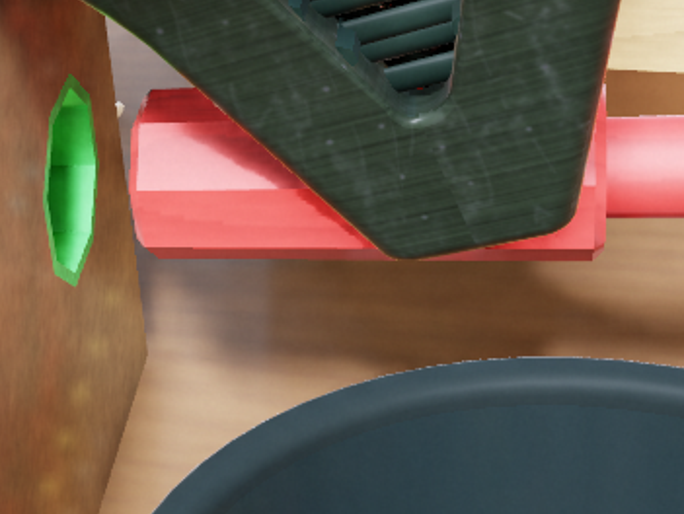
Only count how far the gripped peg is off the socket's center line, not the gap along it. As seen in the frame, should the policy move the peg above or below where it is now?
Below

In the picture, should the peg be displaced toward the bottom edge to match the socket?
Yes

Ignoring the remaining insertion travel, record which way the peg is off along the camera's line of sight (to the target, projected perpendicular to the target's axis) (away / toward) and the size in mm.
Toward, 2 mm

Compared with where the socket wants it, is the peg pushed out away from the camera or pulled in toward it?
Pulled in

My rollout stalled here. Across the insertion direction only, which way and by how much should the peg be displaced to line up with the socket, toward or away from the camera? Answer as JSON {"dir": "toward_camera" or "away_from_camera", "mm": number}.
{"dir": "away_from_camera", "mm": 2}
